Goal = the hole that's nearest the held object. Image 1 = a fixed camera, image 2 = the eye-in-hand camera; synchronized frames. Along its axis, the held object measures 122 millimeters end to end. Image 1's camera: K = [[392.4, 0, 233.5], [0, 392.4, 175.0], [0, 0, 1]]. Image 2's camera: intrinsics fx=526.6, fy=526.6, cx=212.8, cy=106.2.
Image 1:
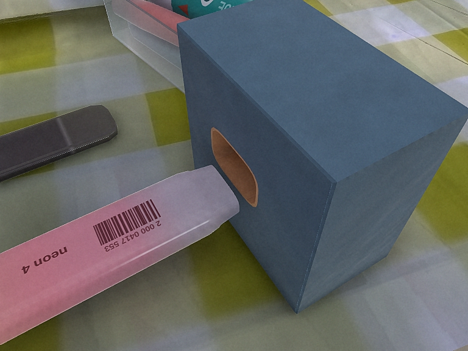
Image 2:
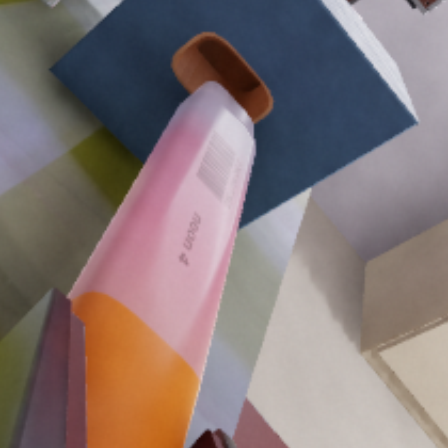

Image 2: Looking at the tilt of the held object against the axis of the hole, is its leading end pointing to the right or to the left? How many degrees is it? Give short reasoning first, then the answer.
Leading end at [224, 110]
50 mm back along its center line: [184, 213]
If it were straight, that would be at [192, 211]
The difference has a component of 6.9 px to the left
At about 4.51 px/mm, that's 6.9 / 4.51 = 1.5 mm
Its tail end leans asin(1.5 / 50) = 2° that way, so its leading end points to the right
So: right, 2 degrees

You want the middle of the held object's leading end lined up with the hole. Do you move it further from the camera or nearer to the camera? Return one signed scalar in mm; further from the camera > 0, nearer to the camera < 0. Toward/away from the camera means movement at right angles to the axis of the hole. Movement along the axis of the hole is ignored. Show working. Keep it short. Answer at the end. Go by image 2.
Image 2: leading end at [224, 110], hole at [222, 83]
Image 1: leading end at [224, 187], hole at [233, 166]
Let g be the gap along the axis, d the offset away from image 2's camera, and s the offset to the right in image 2
s ≈ 3.3 mm
In image 2 it looks 7.4 mm out along the axis: 0.43 g + 0.9 d - 0.02 s = 7.4
In image 1 it looks 6.1 mm out along the axis: 0.94 g + 0.12 d - 0.32 s = 6.1
Solving: g = 7.0 mm, d = 5.0 mm
So: -5.0

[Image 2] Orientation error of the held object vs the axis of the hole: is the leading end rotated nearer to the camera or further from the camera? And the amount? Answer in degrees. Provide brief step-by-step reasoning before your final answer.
If it were straight, the held object would be seen about 28° from end-on
It's seen about 29° from end-on
Its tail end leans 29 - 28 = 1° further from the camera, so its leading end points nearer to the camera
So: nearer, 1 degree

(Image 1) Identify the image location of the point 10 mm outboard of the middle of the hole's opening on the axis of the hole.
[209, 177]

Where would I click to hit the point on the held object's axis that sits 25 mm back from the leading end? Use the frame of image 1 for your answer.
[162, 218]

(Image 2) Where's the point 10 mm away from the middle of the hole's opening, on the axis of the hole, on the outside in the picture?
[217, 97]

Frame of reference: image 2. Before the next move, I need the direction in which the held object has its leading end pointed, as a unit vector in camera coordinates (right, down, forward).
[0.20, -0.45, 0.87]

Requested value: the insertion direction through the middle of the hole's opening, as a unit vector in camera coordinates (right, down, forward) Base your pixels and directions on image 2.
[0.16, -0.44, 0.88]

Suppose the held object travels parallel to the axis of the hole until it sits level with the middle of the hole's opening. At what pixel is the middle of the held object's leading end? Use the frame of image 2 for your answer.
[227, 100]

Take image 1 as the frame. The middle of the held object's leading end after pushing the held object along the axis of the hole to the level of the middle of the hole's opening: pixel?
[240, 180]
